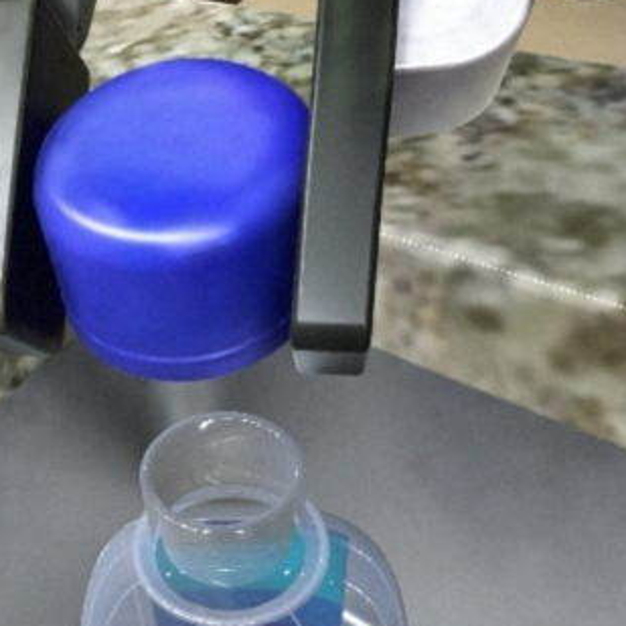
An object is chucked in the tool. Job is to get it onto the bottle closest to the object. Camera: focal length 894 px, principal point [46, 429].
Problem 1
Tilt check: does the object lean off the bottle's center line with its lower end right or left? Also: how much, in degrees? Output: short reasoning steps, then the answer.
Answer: Lower end at [188, 279]
20 mm back along its center line: [170, 153]
If it were straight, that would be at [172, 130]
The difference has a component of 3.9 px left
At about 9.52 px/mm, that's 3.9 / 9.52 = 0.4 mm
Its rear end leans asin(0.4 / 20) = 1° that way, so its lower end points right
Final answer: right, 1°

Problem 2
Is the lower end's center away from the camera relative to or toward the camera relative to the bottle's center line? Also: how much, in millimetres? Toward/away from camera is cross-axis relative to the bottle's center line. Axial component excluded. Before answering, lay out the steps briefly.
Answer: Lower end at [188, 279], bottle at [220, 469]
Gap along the axis ≈ 38.4 mm
Pushed straight on, it lands at [211, 481]
Its miss has a component of 11.0 px toward the camera
Scale that way ≈ 4.9 px/mm
Offset = 11.0 / 4.9 = 2.2 mm
Final answer: toward, 2.2 mm

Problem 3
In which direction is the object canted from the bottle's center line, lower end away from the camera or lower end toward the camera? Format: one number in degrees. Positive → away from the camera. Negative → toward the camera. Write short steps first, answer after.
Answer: If it were straight, the object would be seen about 53° from end-on
It's seen about 41° from end-on
Its rear end leans 53 - 41 = 12° toward the camera, so its lower end points away from the camera
Final answer: 12

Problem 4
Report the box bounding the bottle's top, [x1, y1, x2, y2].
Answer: [140, 411, 305, 534]

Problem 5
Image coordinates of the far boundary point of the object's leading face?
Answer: [179, 190]

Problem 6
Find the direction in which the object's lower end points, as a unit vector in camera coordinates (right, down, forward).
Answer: [0.23, 0.52, 0.82]
